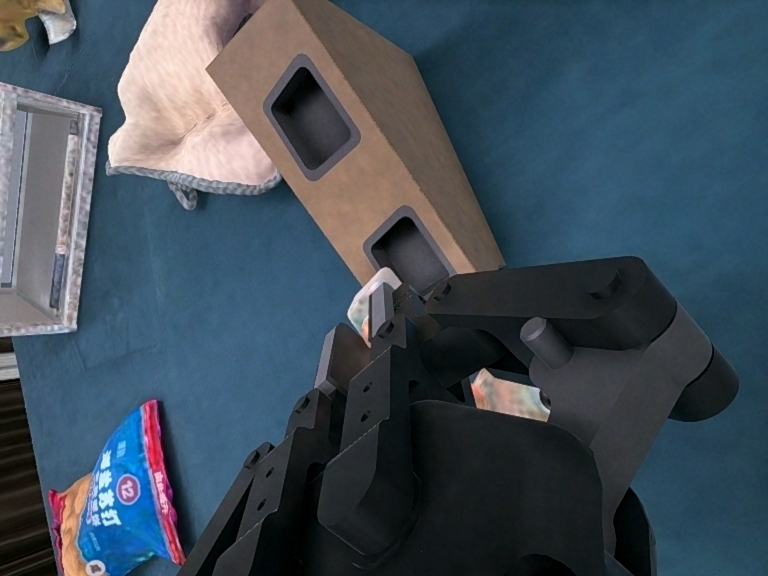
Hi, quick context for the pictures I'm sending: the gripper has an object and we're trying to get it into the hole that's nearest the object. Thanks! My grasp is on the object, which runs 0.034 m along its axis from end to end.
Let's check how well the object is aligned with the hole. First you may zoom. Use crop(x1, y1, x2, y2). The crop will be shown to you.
crop(310, 160, 600, 450)
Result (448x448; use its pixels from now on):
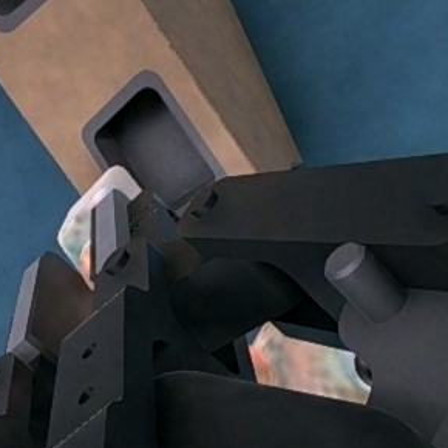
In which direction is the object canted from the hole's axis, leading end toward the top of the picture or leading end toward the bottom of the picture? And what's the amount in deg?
down, 8 degrees
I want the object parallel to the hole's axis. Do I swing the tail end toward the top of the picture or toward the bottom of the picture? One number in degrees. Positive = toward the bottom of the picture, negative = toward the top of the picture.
8
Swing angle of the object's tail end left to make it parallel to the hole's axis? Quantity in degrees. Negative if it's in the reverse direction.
13
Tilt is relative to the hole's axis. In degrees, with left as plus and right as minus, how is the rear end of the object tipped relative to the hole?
-13°
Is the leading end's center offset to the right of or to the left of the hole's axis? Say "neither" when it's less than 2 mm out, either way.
left
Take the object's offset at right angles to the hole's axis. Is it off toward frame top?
No
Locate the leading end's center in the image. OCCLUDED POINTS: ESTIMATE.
(121, 227)
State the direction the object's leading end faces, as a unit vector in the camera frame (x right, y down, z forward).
[0.09, -0.28, 0.95]
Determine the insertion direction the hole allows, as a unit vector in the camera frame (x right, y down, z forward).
[0.31, -0.39, 0.87]
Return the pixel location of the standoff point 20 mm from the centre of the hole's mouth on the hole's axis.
(126, 186)
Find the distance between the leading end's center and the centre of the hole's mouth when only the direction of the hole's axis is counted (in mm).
10.9 mm
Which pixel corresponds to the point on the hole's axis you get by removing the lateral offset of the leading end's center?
(137, 173)
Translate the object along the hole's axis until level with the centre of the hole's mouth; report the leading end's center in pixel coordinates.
(133, 210)
